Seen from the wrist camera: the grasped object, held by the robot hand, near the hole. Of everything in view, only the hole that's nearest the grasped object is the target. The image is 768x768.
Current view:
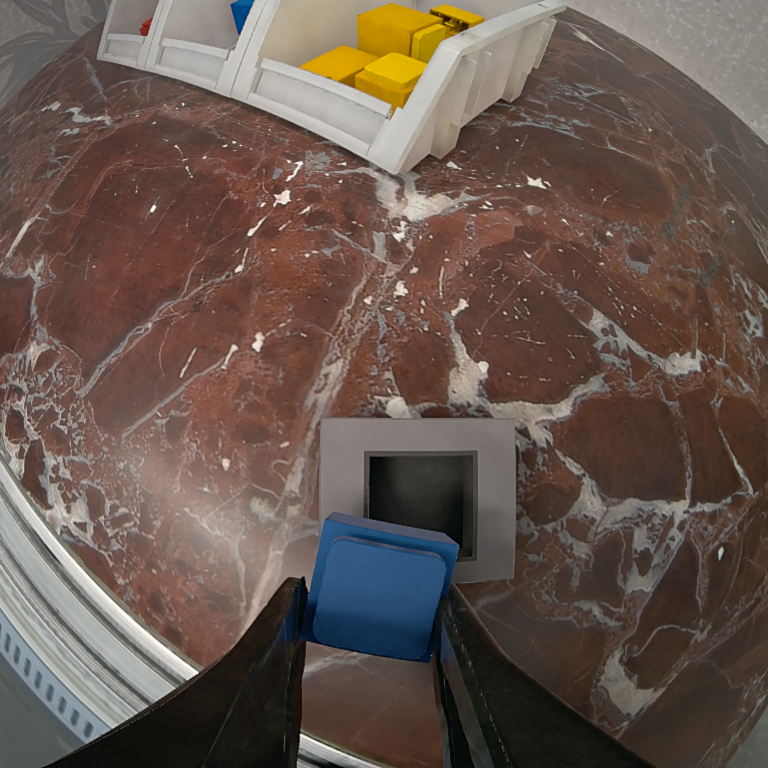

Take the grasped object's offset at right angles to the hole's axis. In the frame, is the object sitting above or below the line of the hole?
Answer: Below
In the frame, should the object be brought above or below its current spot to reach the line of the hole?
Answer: Above
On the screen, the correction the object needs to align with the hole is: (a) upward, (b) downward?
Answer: (a) upward
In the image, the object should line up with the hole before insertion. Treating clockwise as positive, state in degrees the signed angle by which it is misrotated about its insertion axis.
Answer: +11°
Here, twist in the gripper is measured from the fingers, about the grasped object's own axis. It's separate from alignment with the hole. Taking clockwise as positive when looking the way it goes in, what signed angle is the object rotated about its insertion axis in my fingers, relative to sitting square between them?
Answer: 12°
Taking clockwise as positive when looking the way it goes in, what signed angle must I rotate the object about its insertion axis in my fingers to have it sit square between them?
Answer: -12°
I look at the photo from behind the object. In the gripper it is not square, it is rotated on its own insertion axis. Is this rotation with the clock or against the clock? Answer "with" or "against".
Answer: with
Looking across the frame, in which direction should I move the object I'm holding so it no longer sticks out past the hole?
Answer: To the right.
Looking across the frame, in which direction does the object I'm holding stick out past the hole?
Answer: To the left.
